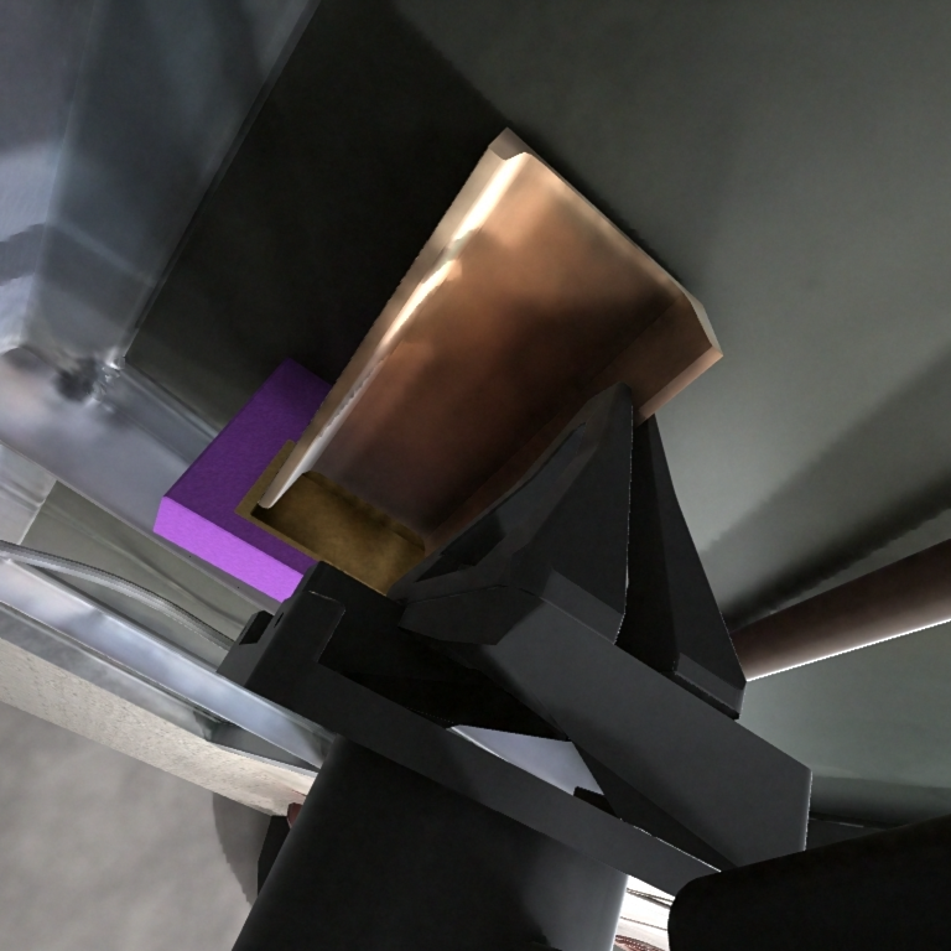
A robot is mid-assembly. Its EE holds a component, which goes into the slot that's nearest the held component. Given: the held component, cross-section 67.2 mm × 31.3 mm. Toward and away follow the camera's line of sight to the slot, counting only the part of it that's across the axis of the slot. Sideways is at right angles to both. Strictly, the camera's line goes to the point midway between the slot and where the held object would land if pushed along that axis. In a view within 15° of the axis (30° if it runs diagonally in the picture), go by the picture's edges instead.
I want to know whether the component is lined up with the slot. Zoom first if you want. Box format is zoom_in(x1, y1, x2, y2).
zoom_in(160, 170, 720, 730)
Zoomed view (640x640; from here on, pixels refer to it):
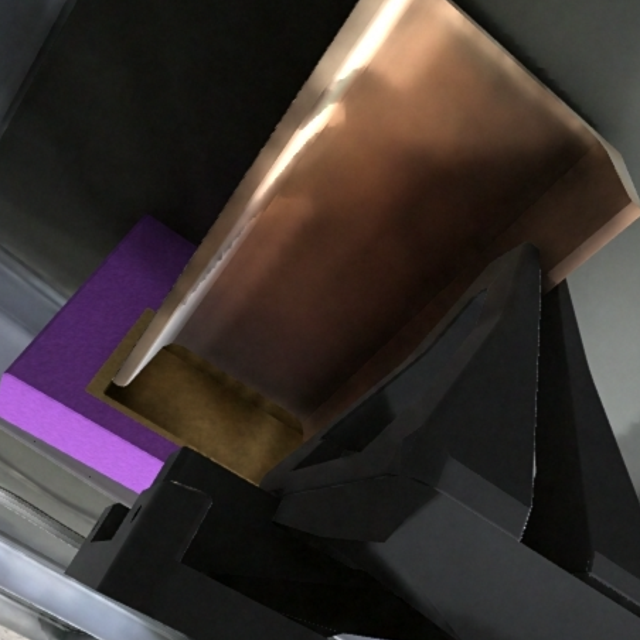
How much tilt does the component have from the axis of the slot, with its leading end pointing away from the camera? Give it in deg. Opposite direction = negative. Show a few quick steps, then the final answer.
Leading end at (229, 404)
50 mm back along its center line: (313, 310)
If it were straight, that would be at (301, 333)
The difference has a component of 27.7 px farther from the camera
At about 2.8 px/mm, that's 27.7 / 2.8 = 9.9 mm
Its rear end leans asin(9.9 / 50) = 11° that way, so its leading end points closer to the camera
So: -11
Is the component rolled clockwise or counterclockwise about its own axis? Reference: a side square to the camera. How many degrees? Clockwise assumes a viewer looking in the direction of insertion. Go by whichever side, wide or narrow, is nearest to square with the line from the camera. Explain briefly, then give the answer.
Across its leading end, its midline runs from (135, 347) to (315, 457)
Square to the camera, that would run from (147, 335) to (308, 472)
So it's rolled about 12° counterclockwise
So: Counterclockwise, 12 deg
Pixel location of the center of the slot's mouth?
(223, 411)
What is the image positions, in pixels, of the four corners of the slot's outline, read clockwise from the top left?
(156, 319), (324, 426), (292, 504), (102, 393)
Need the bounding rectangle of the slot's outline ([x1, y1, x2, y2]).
[102, 319, 324, 504]
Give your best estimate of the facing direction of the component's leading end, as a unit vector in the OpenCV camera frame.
[-0.58, 0.57, 0.58]
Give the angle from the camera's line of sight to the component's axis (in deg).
43 deg
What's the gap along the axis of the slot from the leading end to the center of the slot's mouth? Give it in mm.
5.6 mm
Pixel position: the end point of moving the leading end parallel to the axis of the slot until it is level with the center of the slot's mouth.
(222, 411)
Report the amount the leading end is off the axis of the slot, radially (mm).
0.3 mm
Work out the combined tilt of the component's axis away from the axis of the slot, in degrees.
12 deg
